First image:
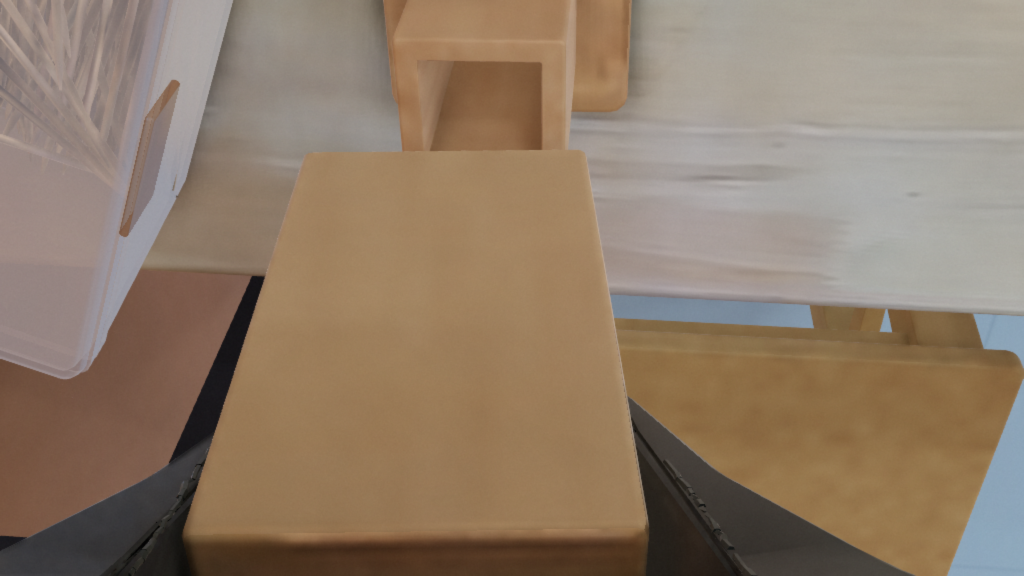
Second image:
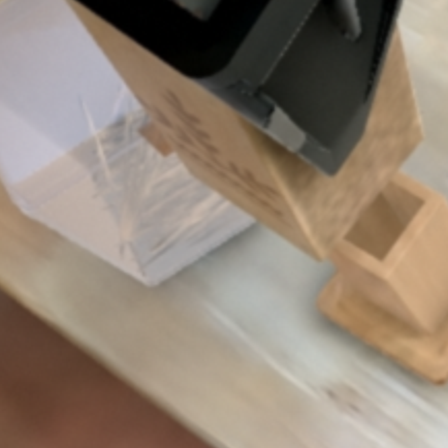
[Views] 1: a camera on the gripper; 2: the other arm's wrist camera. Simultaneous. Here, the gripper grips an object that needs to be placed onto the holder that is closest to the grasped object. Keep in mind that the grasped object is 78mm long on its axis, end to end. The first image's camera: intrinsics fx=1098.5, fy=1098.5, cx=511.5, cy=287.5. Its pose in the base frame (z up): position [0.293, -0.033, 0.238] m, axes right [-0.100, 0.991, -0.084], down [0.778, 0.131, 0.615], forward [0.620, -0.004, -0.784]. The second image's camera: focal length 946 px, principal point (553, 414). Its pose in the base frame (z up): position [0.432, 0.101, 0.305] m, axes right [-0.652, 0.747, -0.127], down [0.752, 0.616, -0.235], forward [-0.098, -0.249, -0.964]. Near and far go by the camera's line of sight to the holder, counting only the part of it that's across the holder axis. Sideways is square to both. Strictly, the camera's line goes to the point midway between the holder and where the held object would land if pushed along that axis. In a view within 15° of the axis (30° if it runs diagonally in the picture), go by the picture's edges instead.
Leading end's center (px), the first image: (450, 270)
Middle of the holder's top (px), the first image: (481, 116)
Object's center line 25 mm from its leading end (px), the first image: (445, 365)
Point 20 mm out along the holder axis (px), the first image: (468, 173)
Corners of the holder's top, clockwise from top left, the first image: (389, 36), (567, 39), (565, 189), (403, 184)
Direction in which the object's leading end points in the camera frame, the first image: [-0.02, -0.54, 0.84]
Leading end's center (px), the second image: (308, 155)
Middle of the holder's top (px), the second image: (372, 213)
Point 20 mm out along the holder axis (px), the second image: (350, 180)
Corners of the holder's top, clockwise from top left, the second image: (361, 146), (446, 196), (384, 282), (300, 230)
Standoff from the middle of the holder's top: 41.2 mm
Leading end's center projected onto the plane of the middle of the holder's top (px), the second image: (361, 225)
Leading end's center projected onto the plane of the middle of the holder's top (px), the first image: (478, 139)
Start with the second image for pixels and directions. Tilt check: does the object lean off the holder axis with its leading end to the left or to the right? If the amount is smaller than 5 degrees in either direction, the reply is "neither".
Left
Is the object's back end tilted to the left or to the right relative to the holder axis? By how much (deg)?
7 degrees right
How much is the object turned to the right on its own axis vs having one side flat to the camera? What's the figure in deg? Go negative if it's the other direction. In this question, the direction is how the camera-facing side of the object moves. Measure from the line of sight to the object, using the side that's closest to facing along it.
29
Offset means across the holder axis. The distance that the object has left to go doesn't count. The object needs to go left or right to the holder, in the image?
Right
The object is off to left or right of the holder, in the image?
Left
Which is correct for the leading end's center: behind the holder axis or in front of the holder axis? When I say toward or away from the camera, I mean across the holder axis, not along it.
In front
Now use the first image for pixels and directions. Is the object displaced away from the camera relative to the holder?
Yes
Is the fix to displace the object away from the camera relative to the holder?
No
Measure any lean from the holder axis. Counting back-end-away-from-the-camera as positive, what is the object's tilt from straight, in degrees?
-6 degrees
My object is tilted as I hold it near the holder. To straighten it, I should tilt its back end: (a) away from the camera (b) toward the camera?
a
